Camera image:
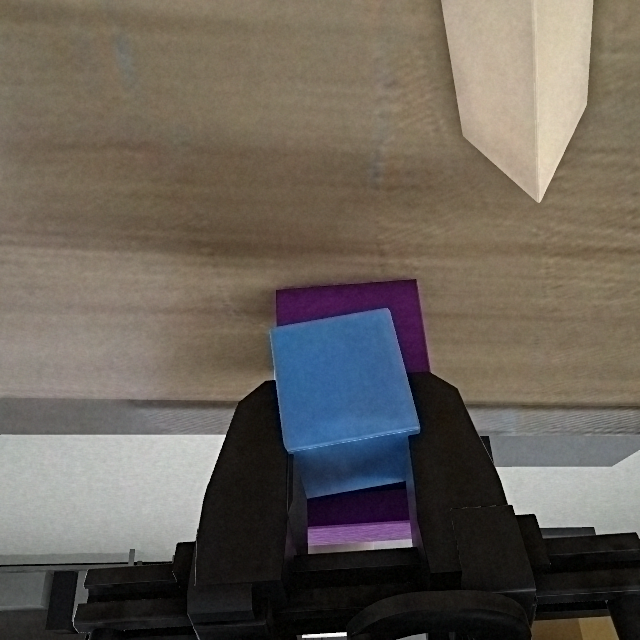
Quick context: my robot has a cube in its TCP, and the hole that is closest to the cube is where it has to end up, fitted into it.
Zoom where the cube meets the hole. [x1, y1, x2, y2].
[210, 260, 510, 560]
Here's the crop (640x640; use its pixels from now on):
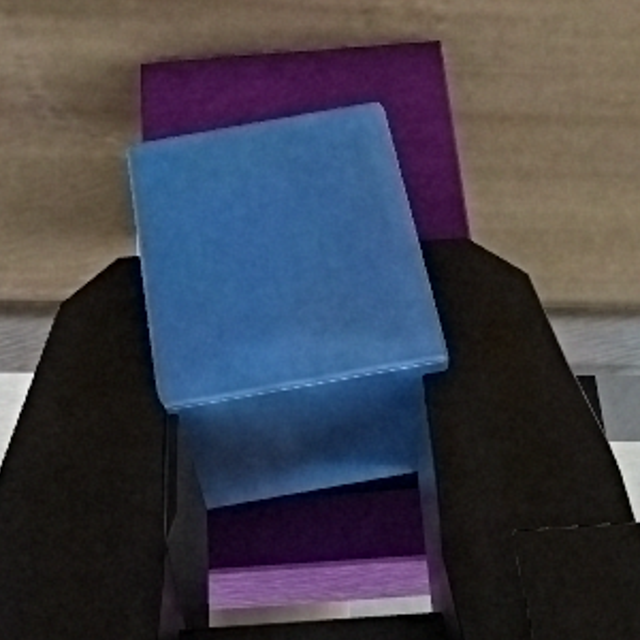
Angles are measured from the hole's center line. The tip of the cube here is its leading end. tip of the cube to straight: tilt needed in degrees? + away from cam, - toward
+4°
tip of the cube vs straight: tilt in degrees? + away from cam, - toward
-4°
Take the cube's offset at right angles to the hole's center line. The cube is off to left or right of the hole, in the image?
Left
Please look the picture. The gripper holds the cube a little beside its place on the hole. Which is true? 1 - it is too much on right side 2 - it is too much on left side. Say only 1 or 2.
2
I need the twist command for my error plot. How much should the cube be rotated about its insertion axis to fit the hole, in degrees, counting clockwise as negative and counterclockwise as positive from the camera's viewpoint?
-6°
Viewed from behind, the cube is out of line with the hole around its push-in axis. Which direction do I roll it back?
Clockwise
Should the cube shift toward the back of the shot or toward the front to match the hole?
Toward the back
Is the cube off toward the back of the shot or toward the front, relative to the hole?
Toward the front
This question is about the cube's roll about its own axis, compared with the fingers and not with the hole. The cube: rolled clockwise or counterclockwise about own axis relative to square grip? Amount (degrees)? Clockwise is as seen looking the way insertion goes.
counterclockwise, 6°
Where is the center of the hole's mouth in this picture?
x=316, y=369
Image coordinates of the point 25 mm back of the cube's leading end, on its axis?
x=279, y=260
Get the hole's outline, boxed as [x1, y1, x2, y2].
[198, 248, 446, 502]
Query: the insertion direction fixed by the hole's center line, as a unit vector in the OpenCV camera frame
[0.06, 0.50, 0.86]
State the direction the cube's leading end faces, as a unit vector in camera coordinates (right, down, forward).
[0.09, 0.56, 0.82]
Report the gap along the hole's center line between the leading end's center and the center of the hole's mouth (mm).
11.6 mm
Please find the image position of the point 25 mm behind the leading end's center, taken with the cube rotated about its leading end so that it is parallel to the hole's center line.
x=286, y=276
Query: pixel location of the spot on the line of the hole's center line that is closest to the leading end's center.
x=315, y=334
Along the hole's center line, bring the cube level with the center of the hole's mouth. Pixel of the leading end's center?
x=295, y=399
